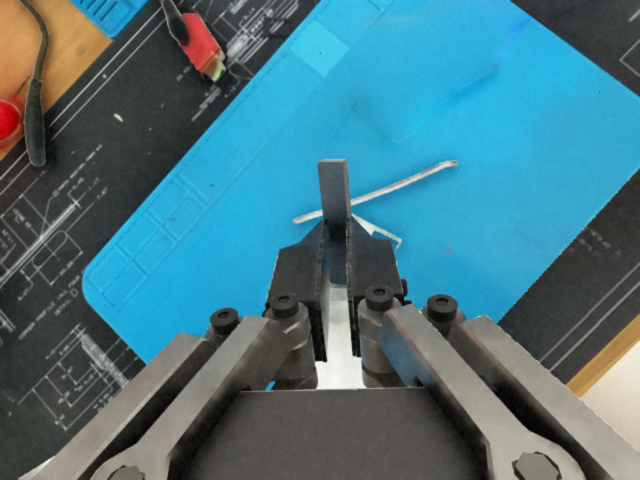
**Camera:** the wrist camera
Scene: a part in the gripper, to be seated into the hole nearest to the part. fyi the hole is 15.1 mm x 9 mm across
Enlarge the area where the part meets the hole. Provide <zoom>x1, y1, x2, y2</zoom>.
<zoom>240, 170, 410, 340</zoom>
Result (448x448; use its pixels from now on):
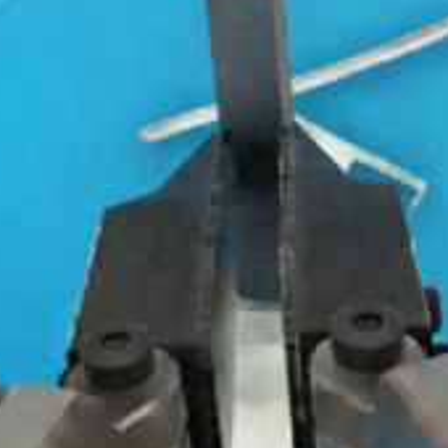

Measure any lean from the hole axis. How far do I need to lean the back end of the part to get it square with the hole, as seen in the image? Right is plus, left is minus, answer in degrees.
3°

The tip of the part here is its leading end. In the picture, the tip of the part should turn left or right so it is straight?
left

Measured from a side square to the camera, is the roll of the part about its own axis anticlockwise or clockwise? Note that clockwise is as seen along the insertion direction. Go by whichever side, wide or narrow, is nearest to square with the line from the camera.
clockwise

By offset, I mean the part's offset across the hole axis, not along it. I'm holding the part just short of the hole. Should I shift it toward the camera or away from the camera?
I should shift it toward the camera.

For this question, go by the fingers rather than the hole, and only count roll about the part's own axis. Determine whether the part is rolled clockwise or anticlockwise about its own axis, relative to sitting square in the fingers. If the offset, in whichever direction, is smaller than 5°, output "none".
clockwise

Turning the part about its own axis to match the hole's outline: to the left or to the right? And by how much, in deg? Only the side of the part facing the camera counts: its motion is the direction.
19° right

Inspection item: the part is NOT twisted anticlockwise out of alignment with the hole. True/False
True

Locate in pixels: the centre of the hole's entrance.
[257, 328]

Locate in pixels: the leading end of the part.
[273, 296]

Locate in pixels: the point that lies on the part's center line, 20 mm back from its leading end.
[261, 176]

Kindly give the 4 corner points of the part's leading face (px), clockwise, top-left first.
[247, 284], [310, 294], [300, 309], [236, 299]

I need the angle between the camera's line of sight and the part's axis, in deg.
58

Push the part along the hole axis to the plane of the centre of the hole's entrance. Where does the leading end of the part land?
[273, 310]

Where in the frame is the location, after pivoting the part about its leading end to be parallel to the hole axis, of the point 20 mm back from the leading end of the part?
[269, 175]

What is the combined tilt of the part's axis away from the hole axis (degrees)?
3
